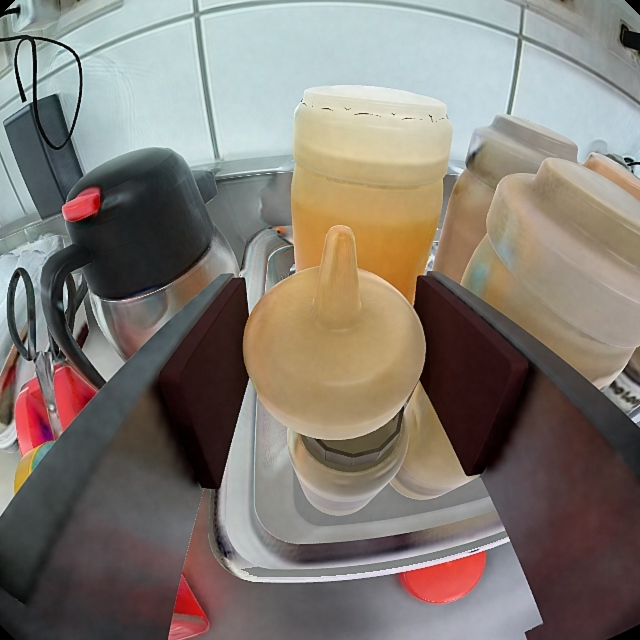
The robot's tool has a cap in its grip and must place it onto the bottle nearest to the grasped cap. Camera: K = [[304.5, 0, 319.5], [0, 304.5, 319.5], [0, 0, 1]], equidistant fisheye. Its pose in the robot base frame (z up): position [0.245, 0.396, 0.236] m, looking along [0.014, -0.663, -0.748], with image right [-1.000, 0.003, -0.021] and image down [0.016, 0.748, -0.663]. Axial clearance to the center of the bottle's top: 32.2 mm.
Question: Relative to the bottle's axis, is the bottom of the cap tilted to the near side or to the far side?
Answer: far side
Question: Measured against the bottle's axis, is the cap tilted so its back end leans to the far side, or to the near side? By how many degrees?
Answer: near side, 4 degrees
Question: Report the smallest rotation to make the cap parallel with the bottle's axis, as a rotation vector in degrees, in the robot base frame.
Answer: [5, 1, 0]
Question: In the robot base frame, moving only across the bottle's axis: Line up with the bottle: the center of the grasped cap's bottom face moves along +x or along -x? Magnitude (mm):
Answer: -x, 7.5 mm
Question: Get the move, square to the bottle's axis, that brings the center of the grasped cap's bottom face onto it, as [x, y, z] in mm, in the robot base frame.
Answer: [-7.5, -1.6, 0.0]
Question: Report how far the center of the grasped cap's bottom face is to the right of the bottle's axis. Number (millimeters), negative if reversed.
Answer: -7.3
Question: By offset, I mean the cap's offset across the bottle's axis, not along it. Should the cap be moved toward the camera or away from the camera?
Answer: away from the camera
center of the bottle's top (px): [353, 407]
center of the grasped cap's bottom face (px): [333, 361]
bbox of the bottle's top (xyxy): [301, 365, 403, 456]
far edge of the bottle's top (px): [356, 365]
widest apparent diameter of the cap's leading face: 161 px
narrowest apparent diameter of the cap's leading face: 141 px
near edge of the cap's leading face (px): [323, 441]
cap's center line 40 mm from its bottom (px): [340, 235]
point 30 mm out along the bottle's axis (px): [360, 360]
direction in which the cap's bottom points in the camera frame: [0.01, 0.60, 0.80]
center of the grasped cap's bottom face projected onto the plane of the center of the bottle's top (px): [331, 412]
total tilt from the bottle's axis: 5 degrees
